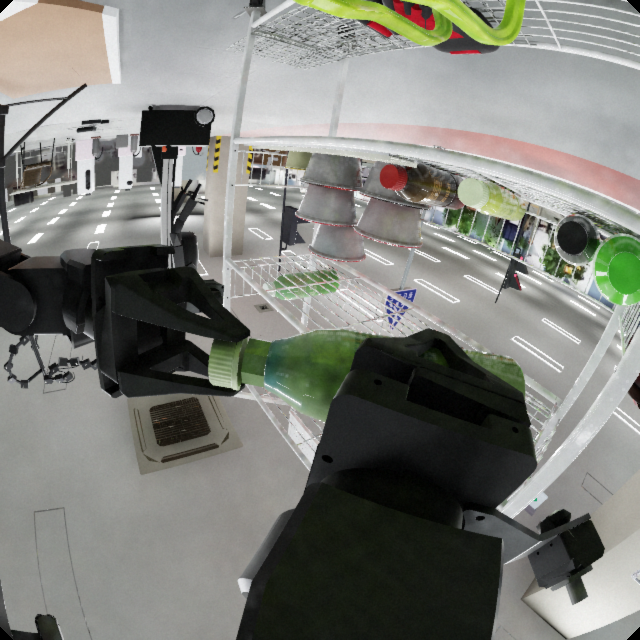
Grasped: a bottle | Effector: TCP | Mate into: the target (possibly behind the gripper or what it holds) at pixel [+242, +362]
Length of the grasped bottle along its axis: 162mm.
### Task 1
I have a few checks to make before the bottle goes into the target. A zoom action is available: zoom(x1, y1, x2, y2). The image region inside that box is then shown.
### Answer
zoom(220, 300, 400, 480)
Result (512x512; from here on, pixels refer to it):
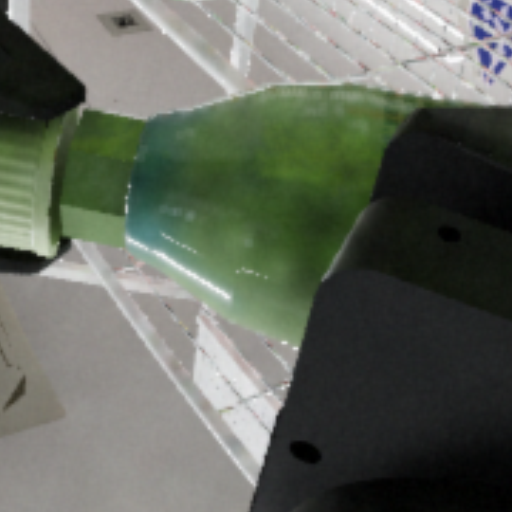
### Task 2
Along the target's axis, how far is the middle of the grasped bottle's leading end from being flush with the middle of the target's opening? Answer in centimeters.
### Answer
0.32 cm
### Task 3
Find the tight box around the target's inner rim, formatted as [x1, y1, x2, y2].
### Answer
[47, 106, 76, 246]
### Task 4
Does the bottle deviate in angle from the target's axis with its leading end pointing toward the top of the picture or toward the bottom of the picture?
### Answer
Up
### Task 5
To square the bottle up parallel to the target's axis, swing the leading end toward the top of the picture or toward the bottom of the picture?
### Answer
Down
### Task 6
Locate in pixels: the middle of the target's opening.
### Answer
x=62, y=176
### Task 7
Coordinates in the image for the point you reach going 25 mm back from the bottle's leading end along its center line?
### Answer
x=203, y=193
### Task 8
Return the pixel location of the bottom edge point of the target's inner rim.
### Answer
x=53, y=247
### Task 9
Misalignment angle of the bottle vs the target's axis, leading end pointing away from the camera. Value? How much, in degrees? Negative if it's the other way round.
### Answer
+4
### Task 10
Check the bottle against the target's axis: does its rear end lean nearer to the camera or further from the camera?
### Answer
Nearer
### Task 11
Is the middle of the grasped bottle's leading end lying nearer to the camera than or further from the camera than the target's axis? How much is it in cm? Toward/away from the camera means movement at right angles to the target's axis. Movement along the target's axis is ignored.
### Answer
Hard to tell from this view: probably between 0.70 cm nearer and 0.90 cm further. I'd look again from closer, or from another side.
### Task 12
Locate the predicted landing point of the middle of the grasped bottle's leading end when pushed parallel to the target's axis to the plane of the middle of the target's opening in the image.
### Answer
x=62, y=168
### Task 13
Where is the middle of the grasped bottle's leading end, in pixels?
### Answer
x=78, y=170
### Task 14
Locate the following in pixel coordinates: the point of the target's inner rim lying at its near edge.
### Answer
x=50, y=175
